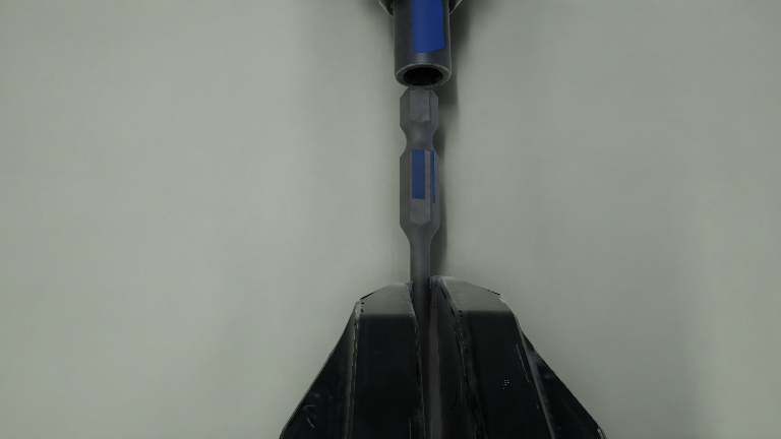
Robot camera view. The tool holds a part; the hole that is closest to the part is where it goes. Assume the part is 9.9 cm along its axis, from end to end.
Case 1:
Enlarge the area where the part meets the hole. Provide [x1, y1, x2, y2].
[240, 10, 470, 240]
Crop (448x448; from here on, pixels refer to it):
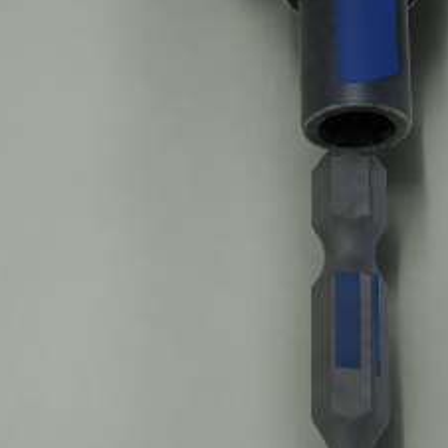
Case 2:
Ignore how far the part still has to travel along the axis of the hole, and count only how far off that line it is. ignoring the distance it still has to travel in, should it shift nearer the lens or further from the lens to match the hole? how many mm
nearer the lens, 3.0 mm
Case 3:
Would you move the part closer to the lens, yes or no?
Yes
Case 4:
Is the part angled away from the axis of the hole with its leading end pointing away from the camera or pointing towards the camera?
away
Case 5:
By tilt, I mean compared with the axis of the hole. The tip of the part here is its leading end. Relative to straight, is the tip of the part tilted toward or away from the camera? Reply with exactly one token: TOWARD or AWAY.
AWAY
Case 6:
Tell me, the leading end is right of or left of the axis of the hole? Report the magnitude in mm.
left, 0.8 mm
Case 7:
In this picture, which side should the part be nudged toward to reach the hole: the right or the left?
It should be nudged toward the right.
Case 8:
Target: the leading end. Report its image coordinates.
(348, 160)
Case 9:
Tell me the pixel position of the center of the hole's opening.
(356, 129)
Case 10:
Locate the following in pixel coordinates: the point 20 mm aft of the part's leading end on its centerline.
(350, 362)
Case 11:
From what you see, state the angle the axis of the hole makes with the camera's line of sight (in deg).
64.4°
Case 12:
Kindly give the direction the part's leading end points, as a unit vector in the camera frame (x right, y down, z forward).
[0.00, -0.97, 0.25]
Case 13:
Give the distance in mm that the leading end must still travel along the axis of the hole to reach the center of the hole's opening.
1.7 mm
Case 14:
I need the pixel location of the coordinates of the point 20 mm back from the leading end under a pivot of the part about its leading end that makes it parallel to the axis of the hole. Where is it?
(354, 364)
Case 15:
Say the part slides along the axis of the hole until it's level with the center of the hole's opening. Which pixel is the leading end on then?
(348, 144)
